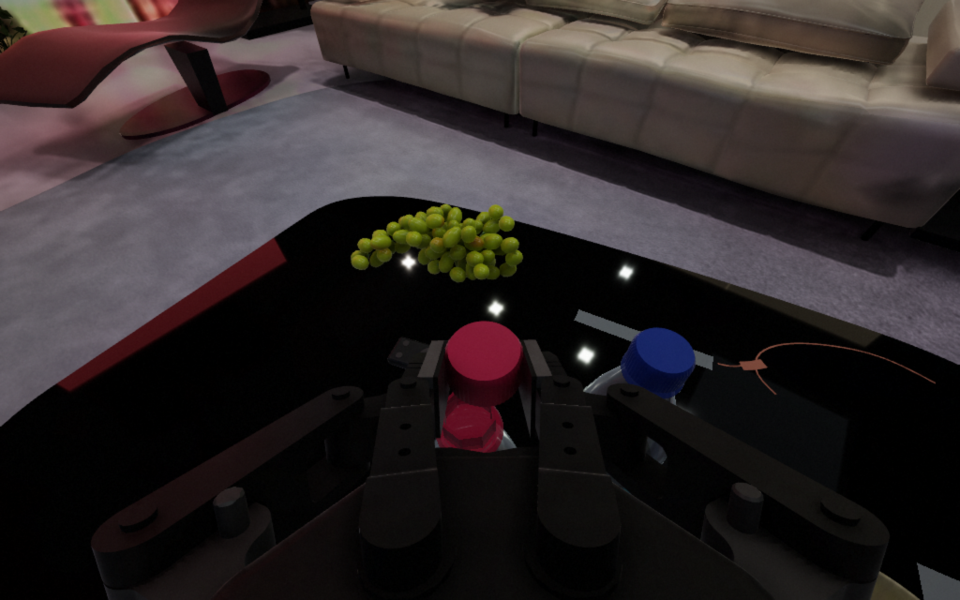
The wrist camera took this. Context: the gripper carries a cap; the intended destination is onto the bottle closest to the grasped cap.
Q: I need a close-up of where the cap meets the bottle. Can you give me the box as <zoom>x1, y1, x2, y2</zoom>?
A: <zoom>400, 320, 550, 470</zoom>
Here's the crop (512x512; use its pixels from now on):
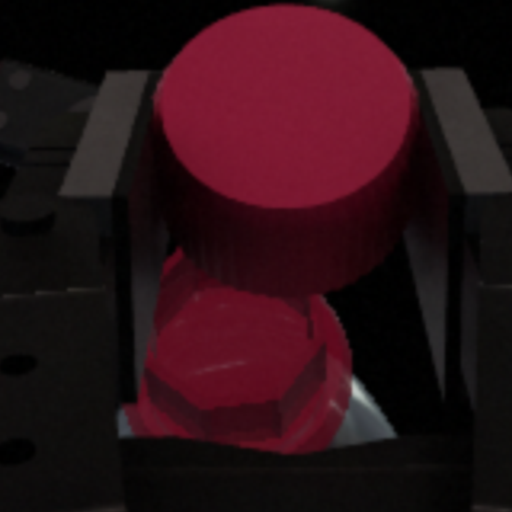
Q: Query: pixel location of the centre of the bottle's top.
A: [230, 315]
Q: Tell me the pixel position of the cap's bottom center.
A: [286, 180]
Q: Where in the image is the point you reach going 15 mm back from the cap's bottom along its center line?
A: [285, 105]
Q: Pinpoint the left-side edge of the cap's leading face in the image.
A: [157, 188]
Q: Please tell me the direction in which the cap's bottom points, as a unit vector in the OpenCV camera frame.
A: [0.01, 0.69, 0.73]
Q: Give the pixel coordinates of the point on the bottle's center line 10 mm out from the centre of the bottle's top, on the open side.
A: [226, 278]
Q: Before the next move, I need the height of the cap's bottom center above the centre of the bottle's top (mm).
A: 22.7 mm
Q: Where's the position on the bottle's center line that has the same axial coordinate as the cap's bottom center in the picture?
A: [221, 226]
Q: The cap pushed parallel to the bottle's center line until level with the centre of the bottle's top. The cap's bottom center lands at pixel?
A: [288, 271]
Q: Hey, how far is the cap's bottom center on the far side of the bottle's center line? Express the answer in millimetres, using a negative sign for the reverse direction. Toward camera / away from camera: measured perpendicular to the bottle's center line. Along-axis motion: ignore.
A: 5.5
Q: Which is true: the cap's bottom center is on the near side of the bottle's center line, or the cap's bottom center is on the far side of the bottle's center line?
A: far side
